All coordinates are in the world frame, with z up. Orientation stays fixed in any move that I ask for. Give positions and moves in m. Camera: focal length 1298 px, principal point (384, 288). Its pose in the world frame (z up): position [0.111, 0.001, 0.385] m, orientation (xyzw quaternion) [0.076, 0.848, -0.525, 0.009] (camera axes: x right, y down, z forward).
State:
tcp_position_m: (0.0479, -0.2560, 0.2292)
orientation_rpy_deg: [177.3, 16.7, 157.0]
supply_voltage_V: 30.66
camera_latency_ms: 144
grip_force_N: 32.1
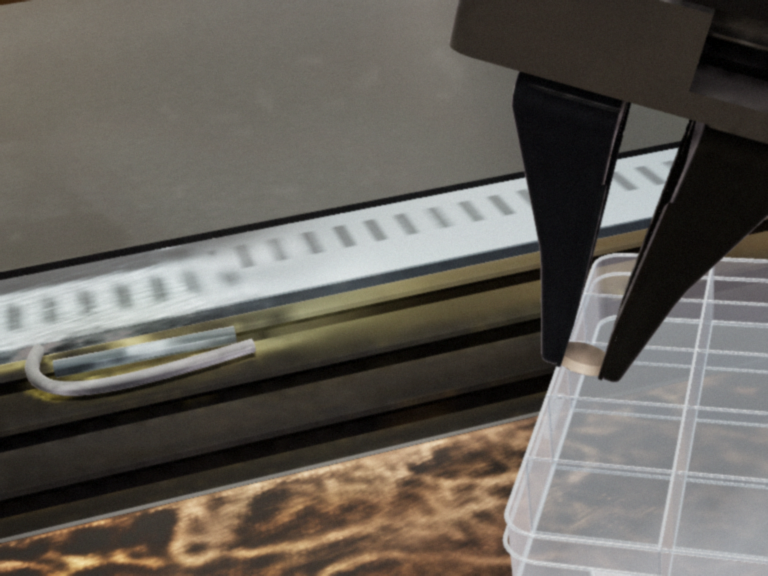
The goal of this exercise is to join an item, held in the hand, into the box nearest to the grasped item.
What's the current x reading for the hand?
0.0479
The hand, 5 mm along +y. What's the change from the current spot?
(0.0000, 0.0050, 0.0000)
